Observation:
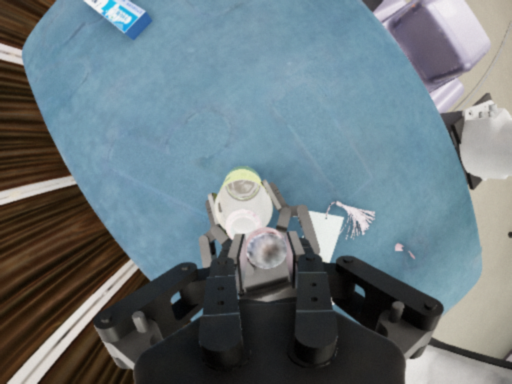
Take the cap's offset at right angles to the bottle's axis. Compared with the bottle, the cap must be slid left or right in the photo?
Left
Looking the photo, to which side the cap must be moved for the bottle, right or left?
Left
